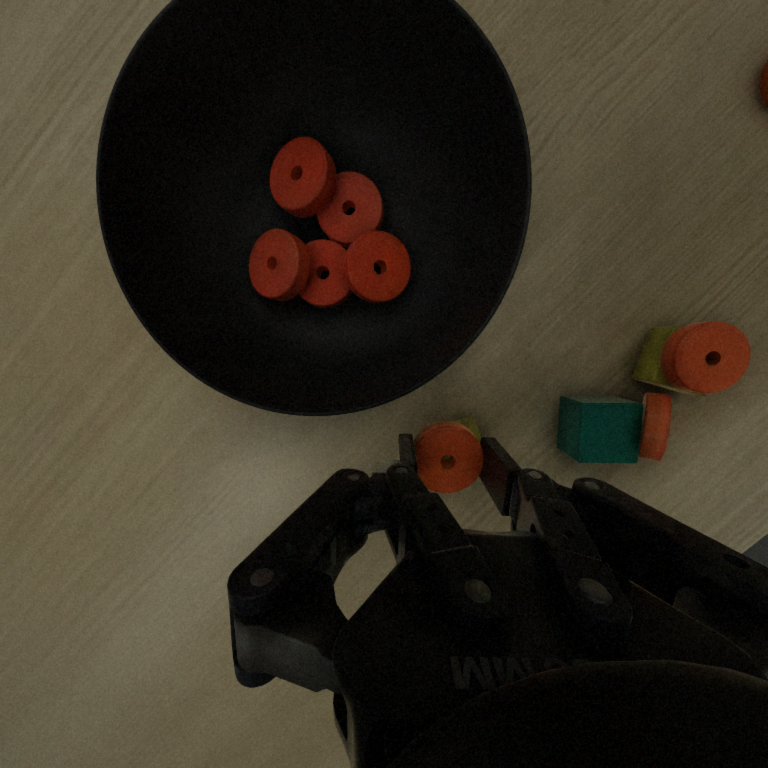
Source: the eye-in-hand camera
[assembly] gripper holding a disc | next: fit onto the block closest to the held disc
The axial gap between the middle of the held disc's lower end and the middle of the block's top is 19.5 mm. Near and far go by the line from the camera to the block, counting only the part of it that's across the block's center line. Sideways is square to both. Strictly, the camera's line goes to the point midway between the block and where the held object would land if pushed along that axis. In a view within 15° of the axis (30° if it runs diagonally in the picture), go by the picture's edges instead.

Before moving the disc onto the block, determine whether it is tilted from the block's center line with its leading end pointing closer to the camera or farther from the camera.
closer
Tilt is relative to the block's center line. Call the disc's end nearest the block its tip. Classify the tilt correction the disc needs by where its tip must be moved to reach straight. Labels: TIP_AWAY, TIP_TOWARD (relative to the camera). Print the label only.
TIP_AWAY
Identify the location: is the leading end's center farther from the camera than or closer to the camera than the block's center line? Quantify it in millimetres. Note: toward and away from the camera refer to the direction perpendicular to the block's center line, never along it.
10 mm closer
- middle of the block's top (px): (457, 451)
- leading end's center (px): (444, 452)
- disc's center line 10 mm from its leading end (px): (447, 461)
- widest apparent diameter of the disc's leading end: 69 px
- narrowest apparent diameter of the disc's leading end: 63 px
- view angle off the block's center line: 21°
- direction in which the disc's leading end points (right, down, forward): [0.00, -0.23, 0.97]
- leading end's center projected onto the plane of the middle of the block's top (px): (439, 441)
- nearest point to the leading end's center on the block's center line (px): (464, 463)
